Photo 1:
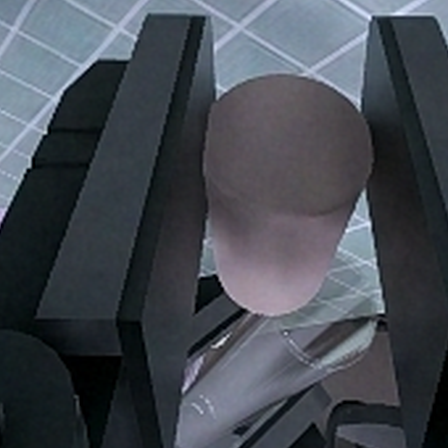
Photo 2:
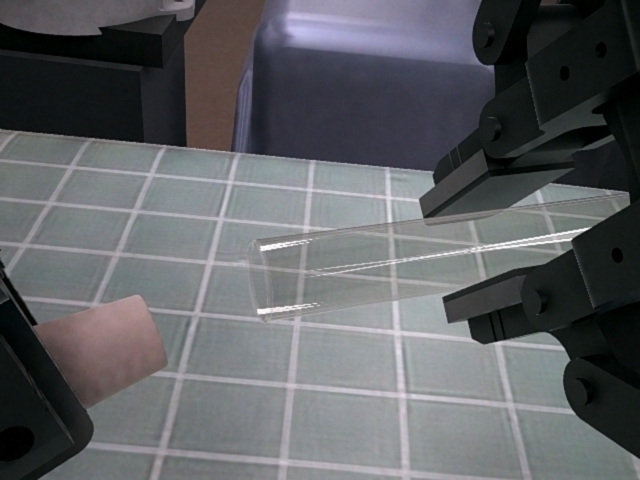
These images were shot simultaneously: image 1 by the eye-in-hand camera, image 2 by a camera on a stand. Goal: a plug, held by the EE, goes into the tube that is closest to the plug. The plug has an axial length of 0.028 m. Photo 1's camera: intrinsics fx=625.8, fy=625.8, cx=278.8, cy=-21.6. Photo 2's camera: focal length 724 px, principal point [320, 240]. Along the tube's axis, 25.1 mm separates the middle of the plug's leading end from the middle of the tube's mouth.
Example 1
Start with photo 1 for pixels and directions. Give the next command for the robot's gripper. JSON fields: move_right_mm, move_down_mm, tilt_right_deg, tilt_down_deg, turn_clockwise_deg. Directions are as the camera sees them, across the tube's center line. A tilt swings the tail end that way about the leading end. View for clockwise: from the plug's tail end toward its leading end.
{"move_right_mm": 15.3, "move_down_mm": -0.8, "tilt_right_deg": 8, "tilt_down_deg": 11, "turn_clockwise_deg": 0}
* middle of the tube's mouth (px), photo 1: [325, 304]
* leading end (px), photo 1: [270, 259]
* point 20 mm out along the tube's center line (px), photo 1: [363, 271]
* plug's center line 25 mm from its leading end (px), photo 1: [285, 149]
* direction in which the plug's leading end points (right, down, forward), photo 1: [-0.08, 0.78, 0.62]
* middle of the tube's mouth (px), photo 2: [256, 281]
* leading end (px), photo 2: [153, 329]
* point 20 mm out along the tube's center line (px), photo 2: [167, 294]
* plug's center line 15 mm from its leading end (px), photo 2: [79, 360]
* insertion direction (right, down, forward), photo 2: [0.94, -0.12, 0.31]
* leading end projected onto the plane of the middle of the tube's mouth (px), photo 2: [275, 310]
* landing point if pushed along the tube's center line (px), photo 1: [238, 304]

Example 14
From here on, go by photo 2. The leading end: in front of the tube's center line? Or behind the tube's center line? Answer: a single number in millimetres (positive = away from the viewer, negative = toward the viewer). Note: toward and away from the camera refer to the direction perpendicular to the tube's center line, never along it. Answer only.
-13.8

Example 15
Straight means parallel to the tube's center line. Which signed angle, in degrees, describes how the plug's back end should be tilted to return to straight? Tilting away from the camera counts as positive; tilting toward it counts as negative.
+2°
